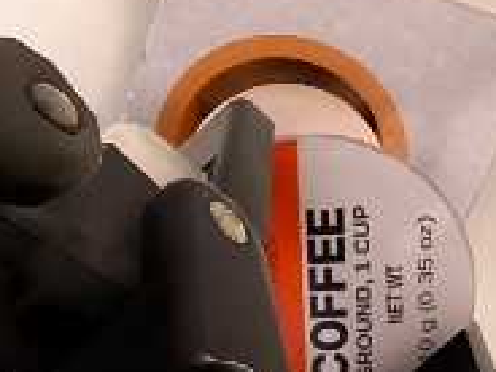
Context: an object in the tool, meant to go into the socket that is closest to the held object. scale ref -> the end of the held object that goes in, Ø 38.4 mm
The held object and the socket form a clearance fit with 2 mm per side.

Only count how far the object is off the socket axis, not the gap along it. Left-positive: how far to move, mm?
1.7 mm
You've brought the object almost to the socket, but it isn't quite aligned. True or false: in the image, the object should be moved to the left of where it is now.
True
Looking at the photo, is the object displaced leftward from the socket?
No
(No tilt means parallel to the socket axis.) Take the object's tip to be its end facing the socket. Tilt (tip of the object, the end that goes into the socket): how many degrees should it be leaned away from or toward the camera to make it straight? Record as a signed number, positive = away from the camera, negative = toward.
-6°
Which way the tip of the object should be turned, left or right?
It should be turned to the right.
